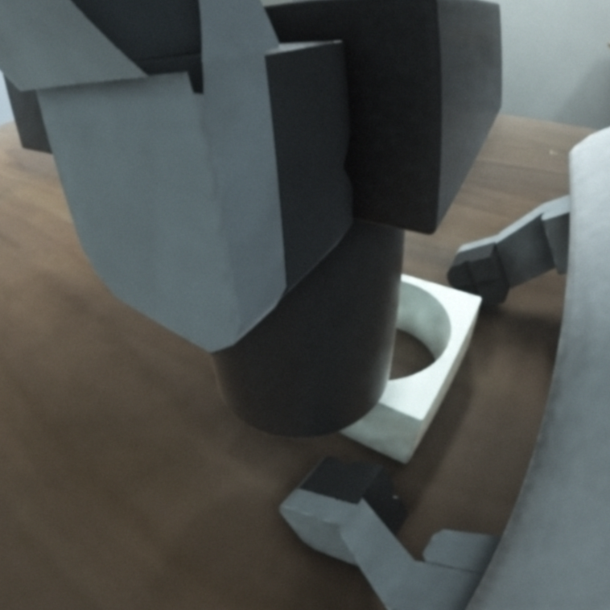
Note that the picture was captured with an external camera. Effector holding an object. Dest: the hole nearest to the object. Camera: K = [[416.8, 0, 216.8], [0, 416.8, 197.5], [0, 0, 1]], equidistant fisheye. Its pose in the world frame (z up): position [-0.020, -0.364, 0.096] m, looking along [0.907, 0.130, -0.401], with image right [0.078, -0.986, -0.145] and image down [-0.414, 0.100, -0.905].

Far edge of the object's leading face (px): (311, 313)
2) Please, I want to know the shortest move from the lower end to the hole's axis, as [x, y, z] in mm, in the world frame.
[22.1, -21.5, 0.0]
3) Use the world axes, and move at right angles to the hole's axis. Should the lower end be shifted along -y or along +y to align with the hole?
-y
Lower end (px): (303, 368)
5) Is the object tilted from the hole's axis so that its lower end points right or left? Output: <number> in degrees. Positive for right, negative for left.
0.7
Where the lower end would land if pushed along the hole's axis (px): (303, 396)
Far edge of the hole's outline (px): (374, 277)
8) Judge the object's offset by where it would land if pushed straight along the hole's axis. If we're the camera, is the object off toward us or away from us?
toward us
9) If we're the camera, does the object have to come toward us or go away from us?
away from us
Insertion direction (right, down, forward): [0.14, 0.90, 0.40]
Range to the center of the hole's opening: 11.5 cm
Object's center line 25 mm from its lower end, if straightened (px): (299, 271)
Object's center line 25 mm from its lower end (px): (297, 271)
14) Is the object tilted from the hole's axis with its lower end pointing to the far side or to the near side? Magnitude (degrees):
Near side, 0.2°
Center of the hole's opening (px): (376, 322)
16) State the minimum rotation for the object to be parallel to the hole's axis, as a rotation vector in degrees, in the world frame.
[1, 0, 0]
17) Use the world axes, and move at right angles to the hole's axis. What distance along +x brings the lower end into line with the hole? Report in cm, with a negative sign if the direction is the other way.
2.21
